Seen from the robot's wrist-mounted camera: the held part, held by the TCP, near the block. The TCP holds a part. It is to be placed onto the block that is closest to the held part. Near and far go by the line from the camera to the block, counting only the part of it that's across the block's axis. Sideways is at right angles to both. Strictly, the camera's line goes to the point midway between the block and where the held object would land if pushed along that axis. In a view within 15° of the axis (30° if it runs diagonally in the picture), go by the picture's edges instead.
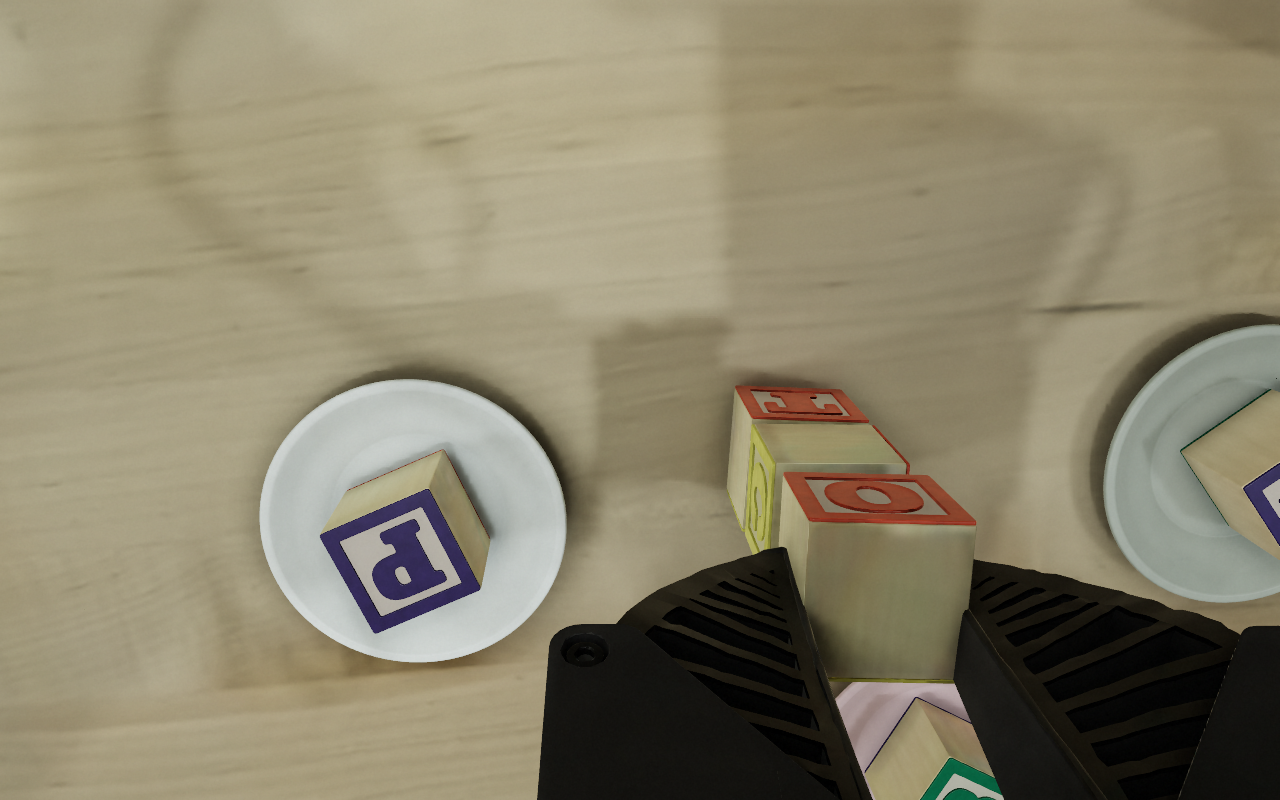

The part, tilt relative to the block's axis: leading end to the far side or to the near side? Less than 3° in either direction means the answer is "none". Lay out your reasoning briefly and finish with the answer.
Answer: If it were straight, the part would be seen about 28° from end-on
It's seen about 23° from end-on
Its rear end leans 28 - 23 = 5° to the near side, so its leading end points to the far side
Final answer: far side
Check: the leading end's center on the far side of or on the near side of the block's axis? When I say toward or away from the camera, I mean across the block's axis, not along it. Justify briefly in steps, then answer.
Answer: Leading end at [850, 545], block at [837, 525]
Gap along the axis ≈ 19.1 mm
Pushed straight on, it lands at [828, 509]
Its miss has a component of 18.3 px to the near side
Scale that way ≈ 4.19 px/mm
Offset = 18.3 / 4.19 = 4.4 mm
Final answer: near side
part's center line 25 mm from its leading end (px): [881, 593]
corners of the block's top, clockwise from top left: [774, 463], [910, 464], [897, 585], [766, 585]
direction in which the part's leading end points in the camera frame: [-0.02, -0.21, 0.98]
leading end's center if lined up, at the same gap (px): [859, 562]
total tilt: 4°
